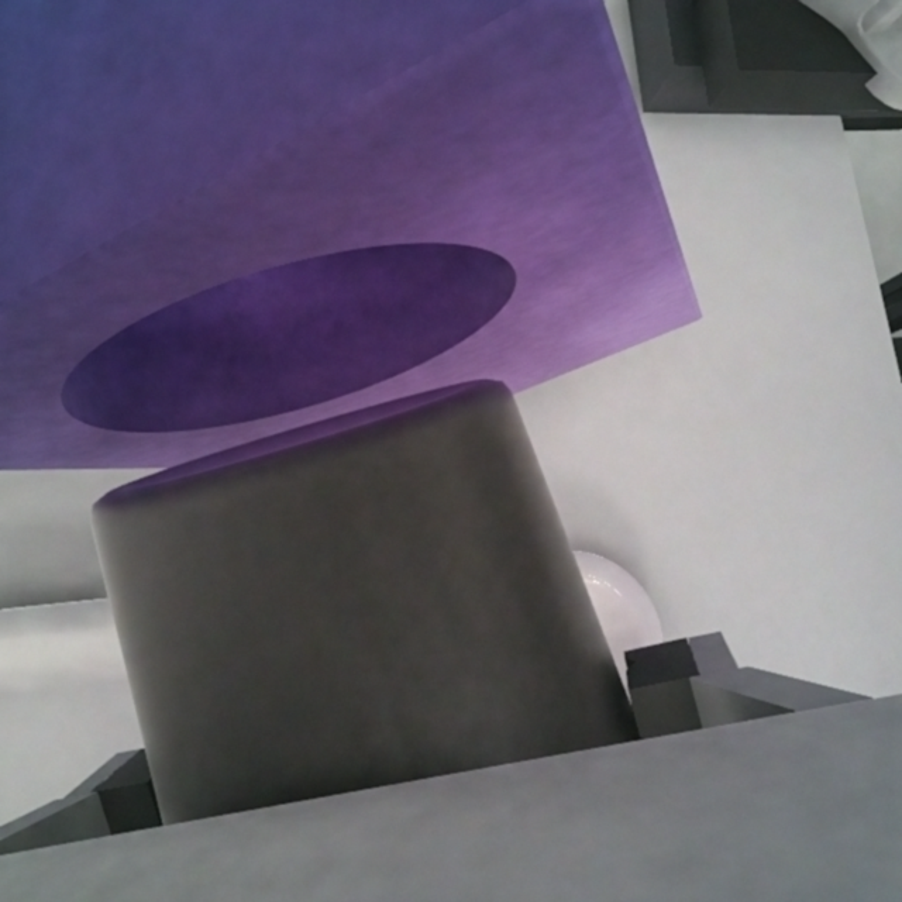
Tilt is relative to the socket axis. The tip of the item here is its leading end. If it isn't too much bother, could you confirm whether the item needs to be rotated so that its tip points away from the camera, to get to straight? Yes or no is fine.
Yes
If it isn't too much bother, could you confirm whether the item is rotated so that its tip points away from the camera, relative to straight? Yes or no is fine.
No
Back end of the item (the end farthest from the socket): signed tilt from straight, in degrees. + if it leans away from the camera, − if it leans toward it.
14°
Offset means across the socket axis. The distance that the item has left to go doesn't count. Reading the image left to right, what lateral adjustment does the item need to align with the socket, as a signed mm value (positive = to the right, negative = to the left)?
+4 mm
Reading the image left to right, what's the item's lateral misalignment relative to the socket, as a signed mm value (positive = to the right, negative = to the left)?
-4 mm
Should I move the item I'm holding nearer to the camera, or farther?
I should move it farther.
